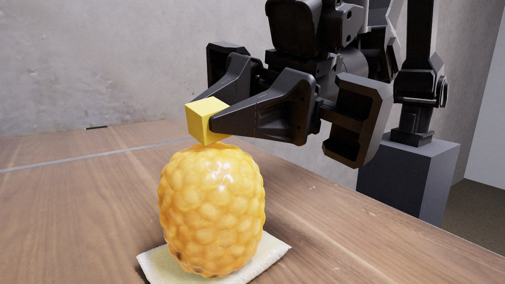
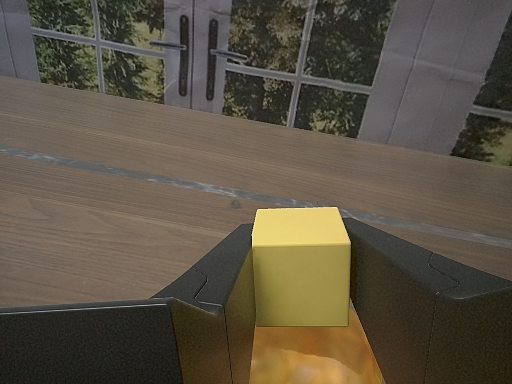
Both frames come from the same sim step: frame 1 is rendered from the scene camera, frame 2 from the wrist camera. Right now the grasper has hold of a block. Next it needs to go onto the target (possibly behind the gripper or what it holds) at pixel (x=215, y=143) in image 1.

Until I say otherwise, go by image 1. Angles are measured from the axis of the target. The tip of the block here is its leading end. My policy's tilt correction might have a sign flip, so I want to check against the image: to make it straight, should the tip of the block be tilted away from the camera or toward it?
The tip should be tilted toward the camera.
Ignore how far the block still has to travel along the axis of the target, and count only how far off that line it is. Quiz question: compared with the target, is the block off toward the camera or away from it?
Away from it
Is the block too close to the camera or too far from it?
Too far
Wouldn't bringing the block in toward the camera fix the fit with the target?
Yes
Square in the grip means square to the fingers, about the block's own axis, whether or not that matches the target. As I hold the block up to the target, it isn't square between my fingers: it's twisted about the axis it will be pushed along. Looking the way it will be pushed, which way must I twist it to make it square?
Counterclockwise
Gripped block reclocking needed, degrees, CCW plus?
+5°
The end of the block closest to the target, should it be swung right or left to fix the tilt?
It should be swung left.
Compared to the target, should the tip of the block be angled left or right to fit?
Left.
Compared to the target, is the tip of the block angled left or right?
Right.
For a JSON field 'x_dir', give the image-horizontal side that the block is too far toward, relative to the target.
left
